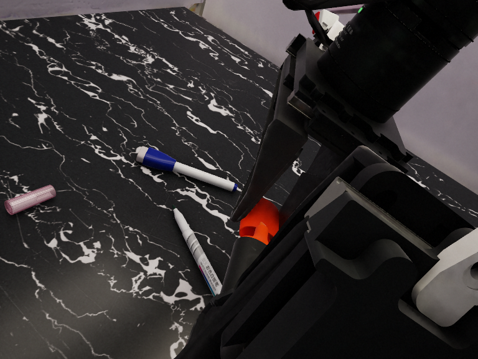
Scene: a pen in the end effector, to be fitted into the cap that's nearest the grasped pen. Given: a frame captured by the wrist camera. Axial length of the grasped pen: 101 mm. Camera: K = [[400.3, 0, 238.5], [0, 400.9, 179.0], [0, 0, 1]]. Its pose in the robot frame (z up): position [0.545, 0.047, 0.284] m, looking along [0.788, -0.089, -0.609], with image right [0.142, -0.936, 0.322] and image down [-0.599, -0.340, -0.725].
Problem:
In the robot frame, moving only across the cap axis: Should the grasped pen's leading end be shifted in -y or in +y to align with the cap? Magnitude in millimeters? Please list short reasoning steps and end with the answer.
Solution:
Move right ≈ -1.8 mm, along [0.01, -0.96, 0.27]
Move away from the camera ≈ 15.7 mm, along [-0.04, -0.27, -0.96]
y: -1.8 × -0.96 + 15.7 × -0.27 = -2.5 mm
Final answer: -y, 2.5 mm
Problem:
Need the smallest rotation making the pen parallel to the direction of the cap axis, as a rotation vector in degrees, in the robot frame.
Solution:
[0, -4, 4]
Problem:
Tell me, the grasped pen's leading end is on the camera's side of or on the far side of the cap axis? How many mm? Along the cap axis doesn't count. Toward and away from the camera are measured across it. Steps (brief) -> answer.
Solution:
Leading end at [263, 223], cap at [258, 238]
Gap along the axis ≈ 2.9 mm
Pushed straight in, it lands at [263, 220]
Its miss has a component of 18.9 px towards the camera
Scale that way ≈ 1.21 px/mm
Offset = 18.9 / 1.21 = 15.6 mm
Final answer: Camera's side, 15.6 mm
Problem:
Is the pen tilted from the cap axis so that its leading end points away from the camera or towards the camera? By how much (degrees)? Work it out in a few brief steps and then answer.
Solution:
If it were straight, the pen would be seen about 41° from end-on
It's seen about 37° from end-on
Its rear end leans 41 - 37 = 4° towards the camera, so its leading end points away from the camera
Final answer: Away, 4 degrees
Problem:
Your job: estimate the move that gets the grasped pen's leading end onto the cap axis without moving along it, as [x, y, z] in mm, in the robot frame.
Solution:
[-0.6, -2.5, -15.6]
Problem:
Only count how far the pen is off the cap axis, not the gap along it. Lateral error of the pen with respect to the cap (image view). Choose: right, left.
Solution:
Right
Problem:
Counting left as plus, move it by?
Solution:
1.8 mm
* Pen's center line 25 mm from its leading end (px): [257, 250]
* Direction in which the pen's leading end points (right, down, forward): [0.18, -0.50, 0.85]
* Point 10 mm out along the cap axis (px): [256, 250]
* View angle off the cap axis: 44 degrees
